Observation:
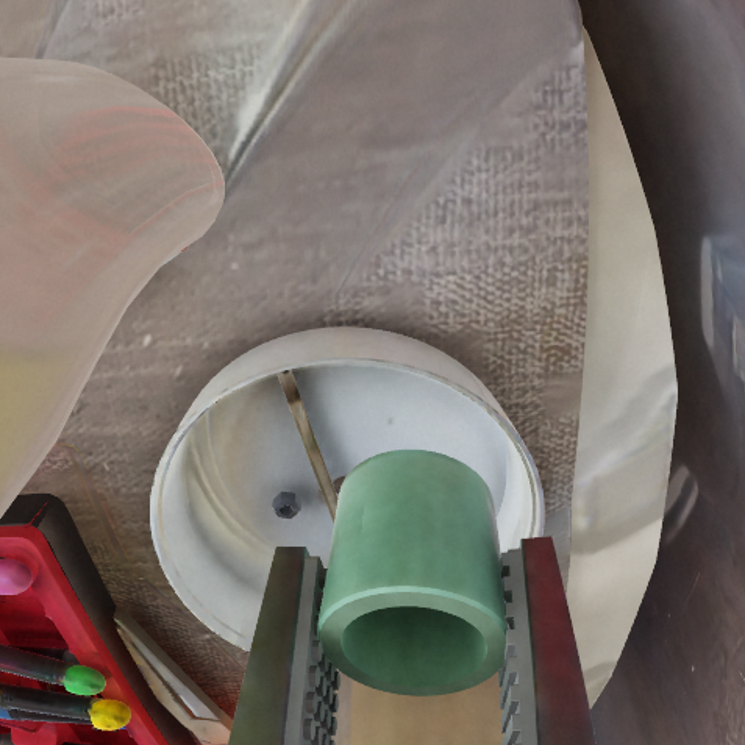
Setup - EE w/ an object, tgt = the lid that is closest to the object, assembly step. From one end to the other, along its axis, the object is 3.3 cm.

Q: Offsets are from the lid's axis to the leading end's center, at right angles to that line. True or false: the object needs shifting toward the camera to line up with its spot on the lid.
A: False
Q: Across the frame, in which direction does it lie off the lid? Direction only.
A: right
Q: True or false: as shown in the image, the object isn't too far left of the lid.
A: True
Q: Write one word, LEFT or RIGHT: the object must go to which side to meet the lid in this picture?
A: LEFT
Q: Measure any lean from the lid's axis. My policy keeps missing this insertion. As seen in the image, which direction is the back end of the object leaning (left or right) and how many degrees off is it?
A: Left, 6 degrees
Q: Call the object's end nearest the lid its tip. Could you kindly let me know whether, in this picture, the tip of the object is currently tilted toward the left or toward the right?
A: The tip is tilted toward the right.
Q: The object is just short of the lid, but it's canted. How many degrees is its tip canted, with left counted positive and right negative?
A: -6°
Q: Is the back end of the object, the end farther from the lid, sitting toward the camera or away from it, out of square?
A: Away from it
